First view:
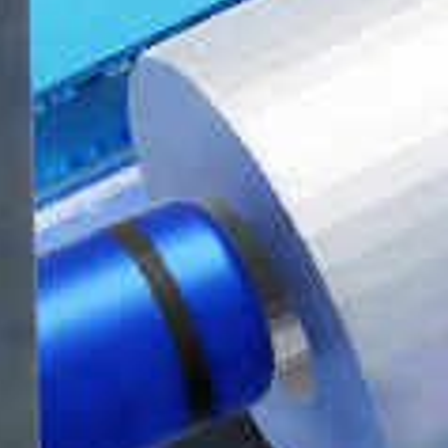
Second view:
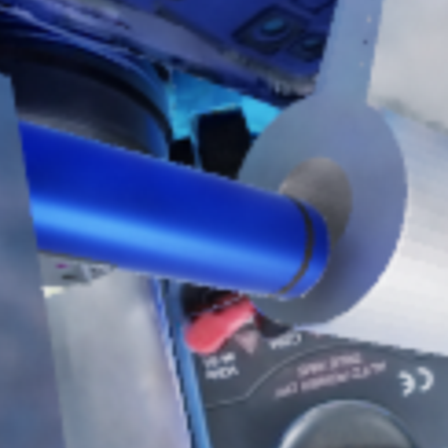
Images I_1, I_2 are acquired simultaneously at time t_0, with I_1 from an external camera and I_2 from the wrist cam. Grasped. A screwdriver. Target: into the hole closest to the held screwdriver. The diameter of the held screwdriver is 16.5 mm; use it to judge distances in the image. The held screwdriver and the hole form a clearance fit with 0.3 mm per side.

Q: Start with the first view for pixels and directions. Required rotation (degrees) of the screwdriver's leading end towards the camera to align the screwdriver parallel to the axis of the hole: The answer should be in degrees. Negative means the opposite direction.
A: 1

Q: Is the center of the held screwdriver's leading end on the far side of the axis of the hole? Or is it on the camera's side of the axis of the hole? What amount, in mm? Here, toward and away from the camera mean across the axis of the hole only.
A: Camera's side, 7.6 mm

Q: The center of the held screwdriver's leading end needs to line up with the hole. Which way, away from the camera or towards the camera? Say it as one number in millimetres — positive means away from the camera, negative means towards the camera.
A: 7.6

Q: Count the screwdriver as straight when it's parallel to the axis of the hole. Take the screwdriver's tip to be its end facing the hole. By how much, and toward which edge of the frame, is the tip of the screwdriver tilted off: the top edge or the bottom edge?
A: 4° toward the bottom edge
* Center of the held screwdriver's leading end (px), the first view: [235, 292]
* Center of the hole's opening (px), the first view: [257, 297]
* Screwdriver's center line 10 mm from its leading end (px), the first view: [113, 343]
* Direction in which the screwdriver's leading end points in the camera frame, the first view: [0.91, -0.37, 0.19]
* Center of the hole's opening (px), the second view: [311, 208]
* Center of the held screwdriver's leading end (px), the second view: [295, 250]
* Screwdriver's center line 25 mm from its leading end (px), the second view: [192, 226]
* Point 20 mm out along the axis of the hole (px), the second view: [229, 183]
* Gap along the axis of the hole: 3.2 mm
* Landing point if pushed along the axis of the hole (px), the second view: [307, 253]
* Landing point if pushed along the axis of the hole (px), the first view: [273, 272]
